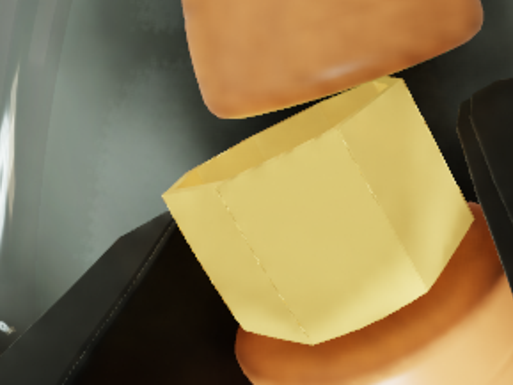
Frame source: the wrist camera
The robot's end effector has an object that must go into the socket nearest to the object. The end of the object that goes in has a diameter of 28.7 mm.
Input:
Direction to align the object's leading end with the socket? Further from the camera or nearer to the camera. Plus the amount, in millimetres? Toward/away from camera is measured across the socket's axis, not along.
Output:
Unclear from this view: probably between 1 mm nearer and 9 mm further. I'd look again from closer, or from another side.
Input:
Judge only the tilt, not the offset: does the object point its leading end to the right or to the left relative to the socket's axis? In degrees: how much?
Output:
9.9° left
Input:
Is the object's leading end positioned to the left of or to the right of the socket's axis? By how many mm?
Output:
10 mm left
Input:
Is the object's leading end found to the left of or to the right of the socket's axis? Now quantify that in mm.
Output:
10 mm left
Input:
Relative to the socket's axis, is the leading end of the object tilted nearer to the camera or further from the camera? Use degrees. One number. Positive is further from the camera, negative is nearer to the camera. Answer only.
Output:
-2.0
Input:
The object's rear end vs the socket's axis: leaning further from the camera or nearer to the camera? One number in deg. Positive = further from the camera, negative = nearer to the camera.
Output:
2.0
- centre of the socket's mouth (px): x=351, y=80
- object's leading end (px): x=281, y=133
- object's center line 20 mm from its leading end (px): x=358, y=268
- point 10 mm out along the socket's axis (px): x=375, y=154
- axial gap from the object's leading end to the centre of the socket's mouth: 3 mm
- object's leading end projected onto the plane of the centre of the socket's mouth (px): x=272, y=106
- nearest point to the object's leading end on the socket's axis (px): x=359, y=105
